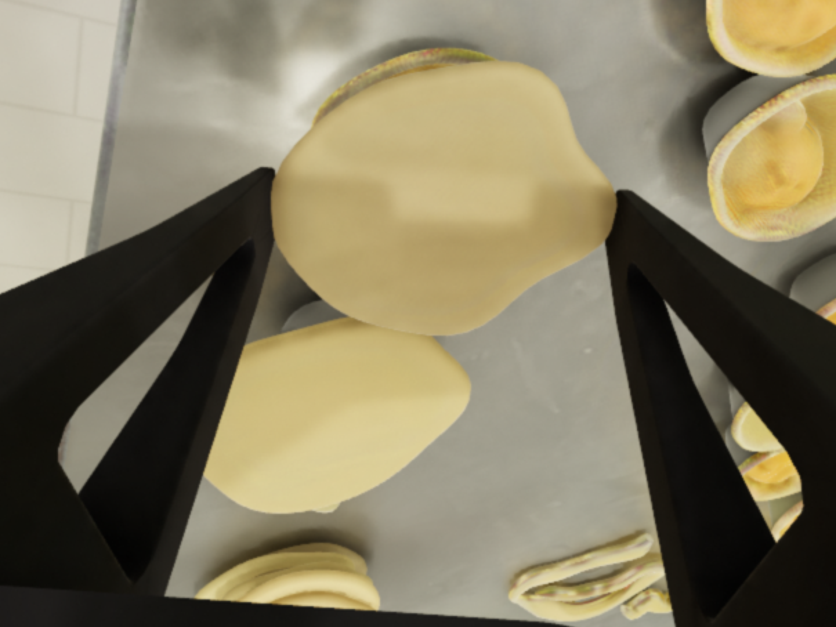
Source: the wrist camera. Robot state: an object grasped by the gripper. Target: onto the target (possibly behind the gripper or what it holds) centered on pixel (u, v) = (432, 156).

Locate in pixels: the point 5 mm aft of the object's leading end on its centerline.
(451, 205)
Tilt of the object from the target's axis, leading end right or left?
right
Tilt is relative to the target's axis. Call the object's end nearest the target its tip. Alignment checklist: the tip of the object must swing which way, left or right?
left
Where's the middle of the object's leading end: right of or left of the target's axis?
right
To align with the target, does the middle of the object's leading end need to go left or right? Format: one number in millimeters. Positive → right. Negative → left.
-2.4
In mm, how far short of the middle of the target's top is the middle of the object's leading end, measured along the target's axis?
9.4 mm
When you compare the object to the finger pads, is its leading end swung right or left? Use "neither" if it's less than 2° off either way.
neither
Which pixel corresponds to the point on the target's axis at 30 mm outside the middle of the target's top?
(456, 258)
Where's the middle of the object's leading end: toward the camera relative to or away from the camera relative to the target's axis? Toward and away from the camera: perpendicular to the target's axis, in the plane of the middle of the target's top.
away
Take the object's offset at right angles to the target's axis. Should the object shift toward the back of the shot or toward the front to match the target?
Toward the front
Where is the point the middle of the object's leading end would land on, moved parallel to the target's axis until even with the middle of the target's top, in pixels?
(444, 162)
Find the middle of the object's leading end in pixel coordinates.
(451, 189)
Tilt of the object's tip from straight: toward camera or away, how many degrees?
Away, 3°
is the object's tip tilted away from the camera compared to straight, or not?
yes
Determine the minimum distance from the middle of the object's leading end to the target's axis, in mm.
3.6 mm
